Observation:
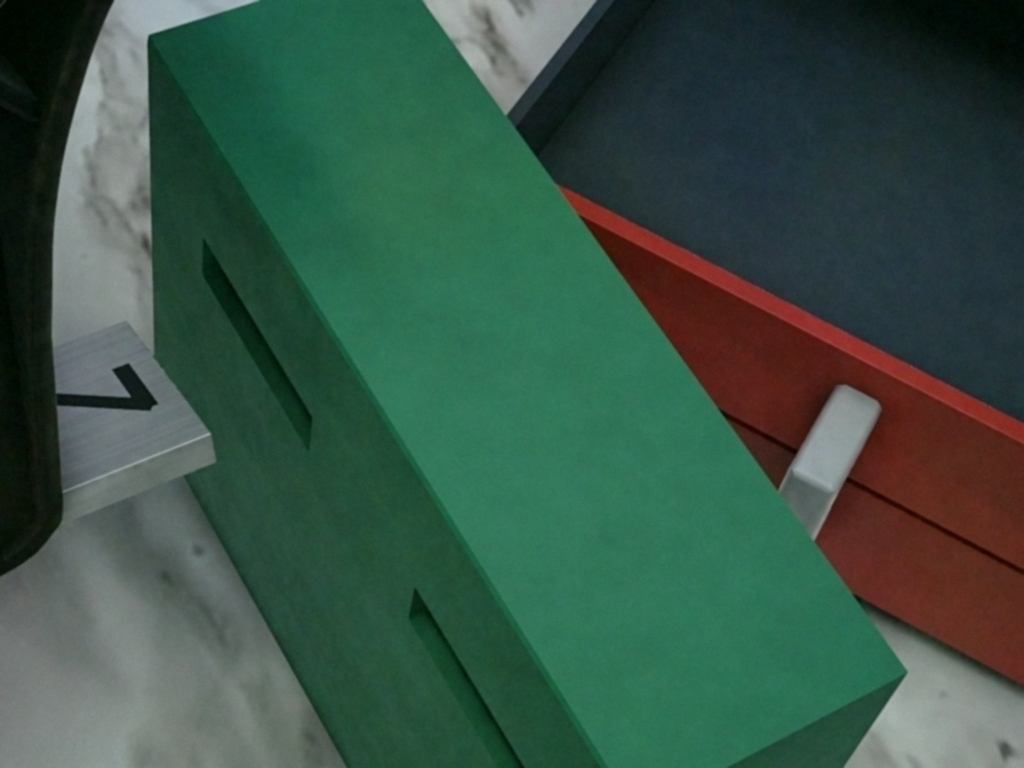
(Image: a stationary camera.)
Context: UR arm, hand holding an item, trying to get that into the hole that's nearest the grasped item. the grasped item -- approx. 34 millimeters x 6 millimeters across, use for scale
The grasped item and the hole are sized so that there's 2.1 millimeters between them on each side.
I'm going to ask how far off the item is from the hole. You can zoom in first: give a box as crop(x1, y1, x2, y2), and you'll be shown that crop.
crop(0, 100, 430, 530)
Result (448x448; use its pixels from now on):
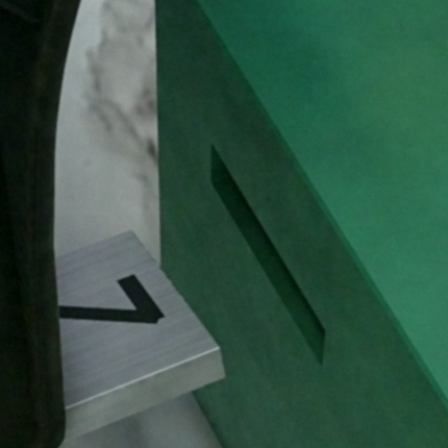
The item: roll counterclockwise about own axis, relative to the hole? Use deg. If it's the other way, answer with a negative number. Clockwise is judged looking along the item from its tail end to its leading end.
+19
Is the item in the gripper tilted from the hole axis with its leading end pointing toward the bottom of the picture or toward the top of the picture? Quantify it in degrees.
0°
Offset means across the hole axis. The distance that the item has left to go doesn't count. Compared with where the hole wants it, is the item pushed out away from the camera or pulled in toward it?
Pushed out
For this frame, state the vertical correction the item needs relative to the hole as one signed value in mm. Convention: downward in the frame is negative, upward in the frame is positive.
+1.9 mm
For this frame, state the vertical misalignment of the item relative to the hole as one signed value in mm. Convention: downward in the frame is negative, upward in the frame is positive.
-1.9 mm
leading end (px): (177, 301)
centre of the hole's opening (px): (265, 253)
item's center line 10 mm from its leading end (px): (115, 324)
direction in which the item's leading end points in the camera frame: [0.86, -0.35, 0.37]
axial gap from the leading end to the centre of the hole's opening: 14.0 mm
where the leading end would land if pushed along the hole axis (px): (261, 268)
